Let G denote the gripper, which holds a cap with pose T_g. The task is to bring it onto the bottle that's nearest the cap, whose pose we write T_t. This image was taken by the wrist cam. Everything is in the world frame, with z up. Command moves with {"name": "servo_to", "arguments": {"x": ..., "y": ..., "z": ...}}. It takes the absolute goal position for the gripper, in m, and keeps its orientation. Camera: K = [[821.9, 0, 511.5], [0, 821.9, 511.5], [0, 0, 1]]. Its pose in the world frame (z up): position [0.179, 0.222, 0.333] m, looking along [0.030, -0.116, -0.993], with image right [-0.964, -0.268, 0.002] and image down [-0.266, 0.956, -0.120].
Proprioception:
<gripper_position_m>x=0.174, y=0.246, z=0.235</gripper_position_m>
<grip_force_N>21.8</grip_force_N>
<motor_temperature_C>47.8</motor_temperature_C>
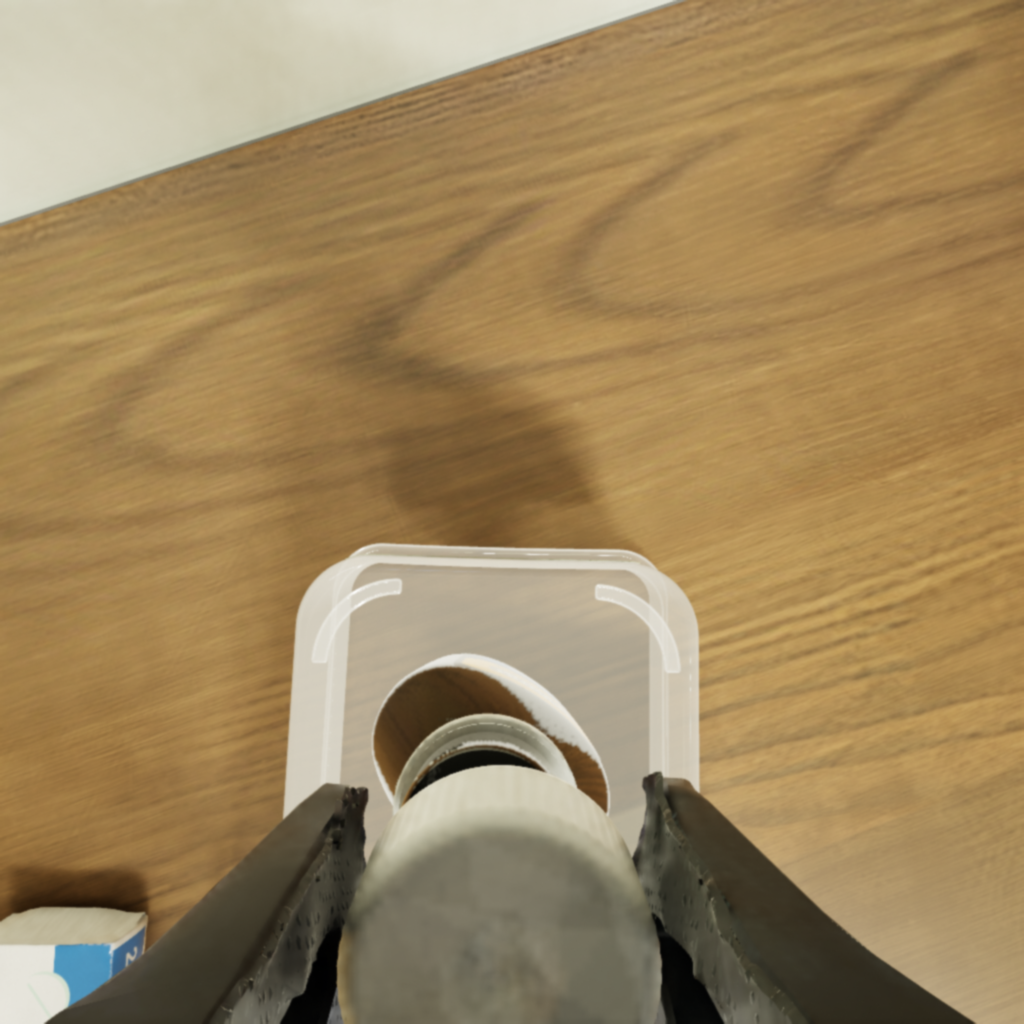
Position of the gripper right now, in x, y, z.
x=0.174, y=0.246, z=0.235
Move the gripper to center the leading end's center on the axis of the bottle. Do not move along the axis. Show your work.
Now at x=0.174, y=0.246, z=0.235
Move by x=0.003, y=0.001, z=0.000
x: 0.174 + 0.003 = 0.177
y: 0.246 + 0.001 = 0.247
z: 0.235 + 0.000 = 0.235
=> {"name": "servo_to", "arguments": {"x": 0.177, "y": 0.247, "z": 0.235}}
